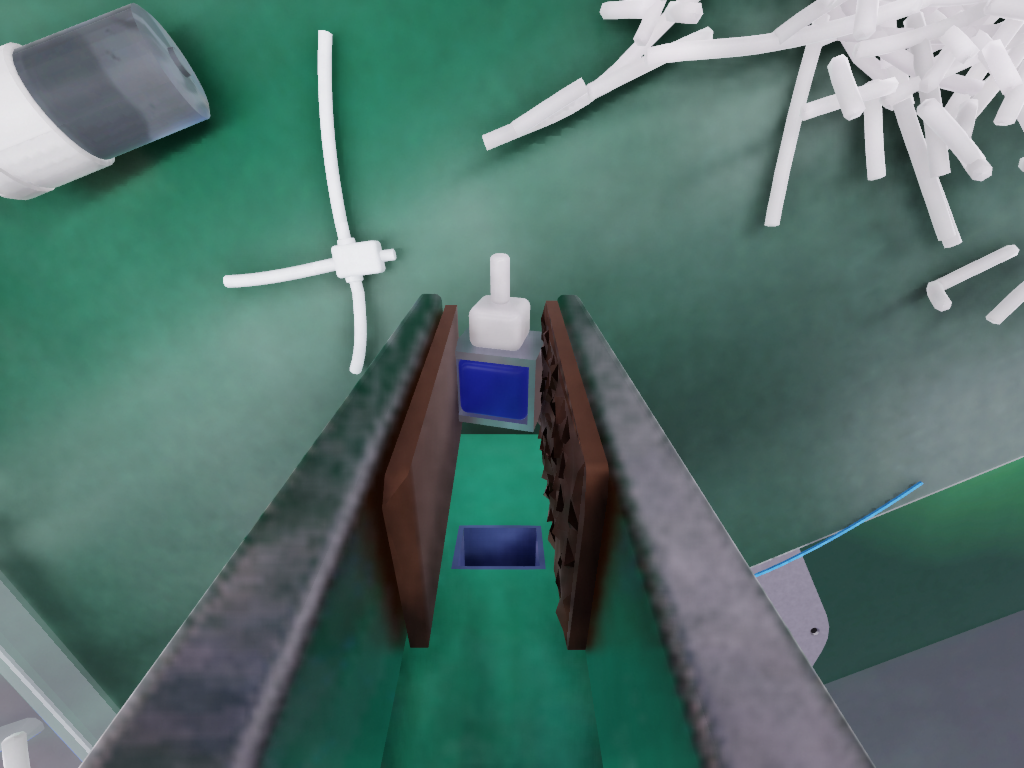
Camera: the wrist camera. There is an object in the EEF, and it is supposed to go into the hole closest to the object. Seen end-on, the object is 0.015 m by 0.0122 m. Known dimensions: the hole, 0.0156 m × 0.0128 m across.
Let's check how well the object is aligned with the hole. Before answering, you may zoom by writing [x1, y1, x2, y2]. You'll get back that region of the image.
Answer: [280, 180, 760, 660]
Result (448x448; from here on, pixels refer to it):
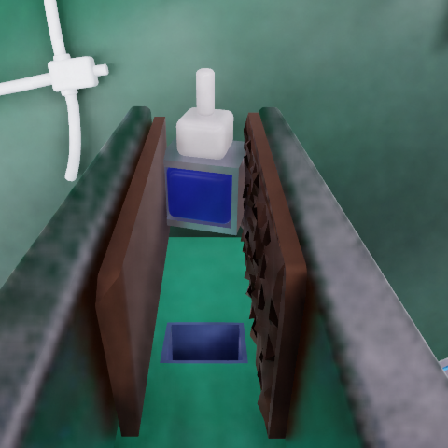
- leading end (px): (206, 213)
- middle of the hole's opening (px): (204, 341)
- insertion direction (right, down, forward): [-0.01, 0.96, 0.28]
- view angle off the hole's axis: 55 degrees
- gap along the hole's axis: 29 mm
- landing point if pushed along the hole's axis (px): (206, 336)
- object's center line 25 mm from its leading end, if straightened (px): (206, 87)
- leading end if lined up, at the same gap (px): (204, 216)
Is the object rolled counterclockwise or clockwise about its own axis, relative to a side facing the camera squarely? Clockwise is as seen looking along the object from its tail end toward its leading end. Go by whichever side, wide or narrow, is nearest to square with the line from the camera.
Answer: clockwise
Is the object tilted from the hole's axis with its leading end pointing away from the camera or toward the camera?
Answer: away
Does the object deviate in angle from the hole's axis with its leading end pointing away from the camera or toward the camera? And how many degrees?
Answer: away, 13 degrees
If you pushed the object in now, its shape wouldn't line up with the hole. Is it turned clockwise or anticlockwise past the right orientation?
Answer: It's turned clockwise past it.
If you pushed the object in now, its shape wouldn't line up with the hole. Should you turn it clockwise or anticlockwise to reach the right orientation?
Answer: Turn it anticlockwise.
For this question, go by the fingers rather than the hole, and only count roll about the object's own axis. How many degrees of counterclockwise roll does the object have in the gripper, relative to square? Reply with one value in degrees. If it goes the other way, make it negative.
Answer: -15
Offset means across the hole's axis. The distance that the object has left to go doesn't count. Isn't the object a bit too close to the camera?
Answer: No
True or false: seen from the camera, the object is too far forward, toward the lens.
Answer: False
